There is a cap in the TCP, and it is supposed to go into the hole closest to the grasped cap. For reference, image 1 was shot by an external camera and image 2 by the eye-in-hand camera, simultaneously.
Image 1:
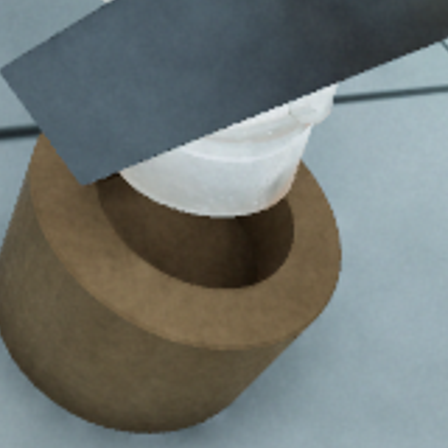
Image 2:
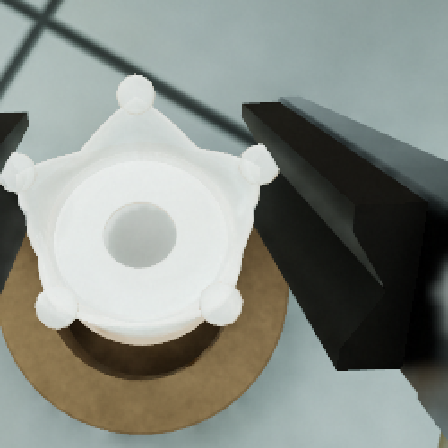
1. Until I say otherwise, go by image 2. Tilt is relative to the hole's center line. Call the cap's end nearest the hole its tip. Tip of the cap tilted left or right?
Left
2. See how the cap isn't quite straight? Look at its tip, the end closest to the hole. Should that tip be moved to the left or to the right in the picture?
Right
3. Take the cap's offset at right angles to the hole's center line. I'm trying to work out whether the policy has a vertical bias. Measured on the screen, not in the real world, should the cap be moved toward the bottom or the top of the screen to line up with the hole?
Bottom
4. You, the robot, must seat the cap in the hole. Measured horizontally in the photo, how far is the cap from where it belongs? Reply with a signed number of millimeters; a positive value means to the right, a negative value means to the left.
+1.5 mm
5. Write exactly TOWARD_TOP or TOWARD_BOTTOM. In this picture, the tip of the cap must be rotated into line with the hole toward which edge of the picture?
TOWARD_TOP
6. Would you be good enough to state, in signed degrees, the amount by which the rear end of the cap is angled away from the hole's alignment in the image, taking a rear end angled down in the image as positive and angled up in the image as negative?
-14°
